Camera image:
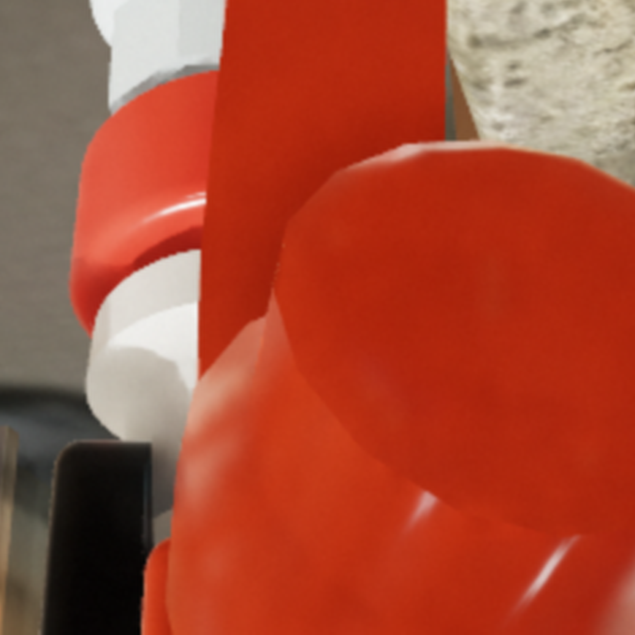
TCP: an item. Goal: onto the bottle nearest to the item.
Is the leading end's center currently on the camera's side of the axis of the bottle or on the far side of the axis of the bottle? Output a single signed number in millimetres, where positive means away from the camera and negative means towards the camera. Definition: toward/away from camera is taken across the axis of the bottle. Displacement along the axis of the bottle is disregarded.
2.8
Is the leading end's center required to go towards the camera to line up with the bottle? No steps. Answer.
yes
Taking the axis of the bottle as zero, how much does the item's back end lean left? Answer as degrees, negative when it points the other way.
0.2
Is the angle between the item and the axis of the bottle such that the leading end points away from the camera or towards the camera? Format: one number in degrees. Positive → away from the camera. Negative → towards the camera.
11.4
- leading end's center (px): [249, 189]
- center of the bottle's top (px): [246, 129]
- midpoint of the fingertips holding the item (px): [243, 509]
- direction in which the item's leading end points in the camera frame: [-0.06, -0.73, 0.69]
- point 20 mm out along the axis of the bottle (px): [247, 312]
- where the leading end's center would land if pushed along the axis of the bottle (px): [249, 144]
